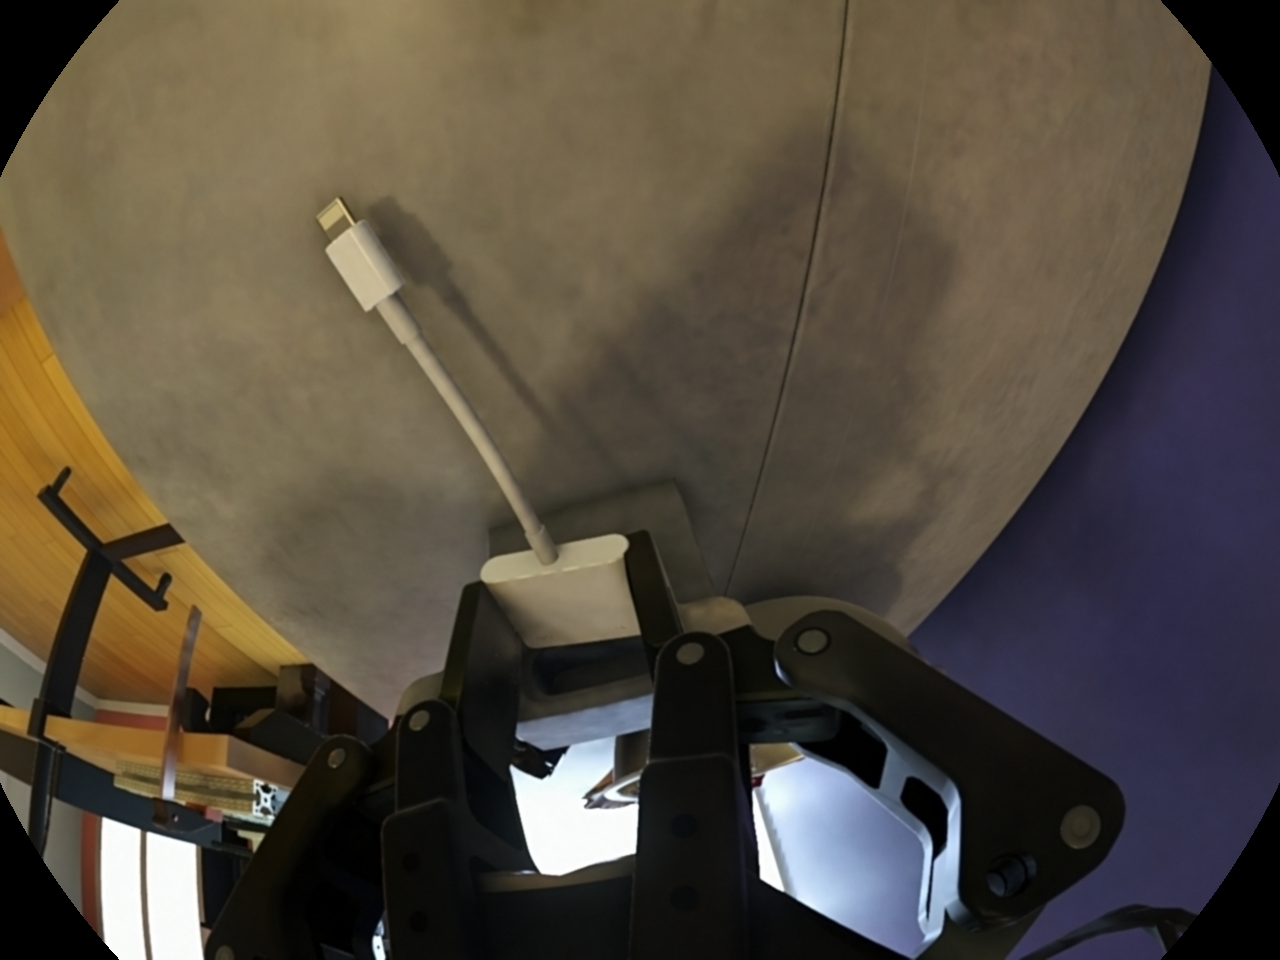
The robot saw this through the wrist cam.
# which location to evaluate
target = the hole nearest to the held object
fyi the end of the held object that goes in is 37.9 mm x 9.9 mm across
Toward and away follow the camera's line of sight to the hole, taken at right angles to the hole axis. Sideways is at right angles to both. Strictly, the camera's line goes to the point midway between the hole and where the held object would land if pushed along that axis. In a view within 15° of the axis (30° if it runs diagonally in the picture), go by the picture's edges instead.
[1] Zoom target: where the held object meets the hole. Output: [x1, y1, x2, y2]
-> [230, 40, 920, 730]
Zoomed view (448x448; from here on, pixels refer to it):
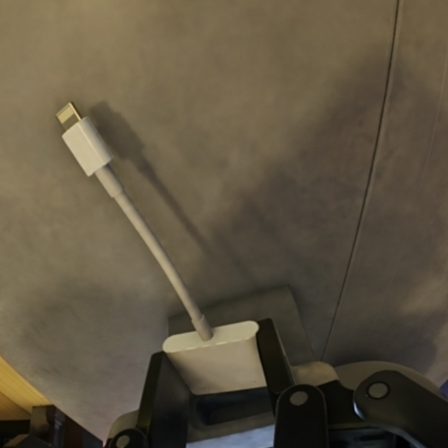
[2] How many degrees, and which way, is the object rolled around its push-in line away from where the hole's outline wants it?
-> 11° clockwise.
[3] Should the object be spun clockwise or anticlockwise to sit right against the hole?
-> anticlockwise
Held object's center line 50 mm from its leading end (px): [178, 288]
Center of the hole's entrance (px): [244, 402]
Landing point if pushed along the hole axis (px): [236, 387]
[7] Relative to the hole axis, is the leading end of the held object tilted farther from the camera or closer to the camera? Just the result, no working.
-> Closer
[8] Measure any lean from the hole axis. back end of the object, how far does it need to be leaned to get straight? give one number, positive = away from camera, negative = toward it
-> -14°
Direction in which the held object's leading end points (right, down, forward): [0.28, 0.78, 0.57]
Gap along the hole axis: 5 mm
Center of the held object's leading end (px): [233, 383]
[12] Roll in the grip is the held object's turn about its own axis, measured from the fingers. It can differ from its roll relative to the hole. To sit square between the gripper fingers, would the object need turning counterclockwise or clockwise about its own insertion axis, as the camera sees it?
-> Counterclockwise
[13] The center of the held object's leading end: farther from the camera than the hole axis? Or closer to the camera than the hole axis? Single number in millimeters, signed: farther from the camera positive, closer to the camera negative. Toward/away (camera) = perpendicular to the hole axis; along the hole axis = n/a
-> +7
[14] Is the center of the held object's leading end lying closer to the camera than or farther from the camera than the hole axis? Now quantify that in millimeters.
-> Farther, 7 mm
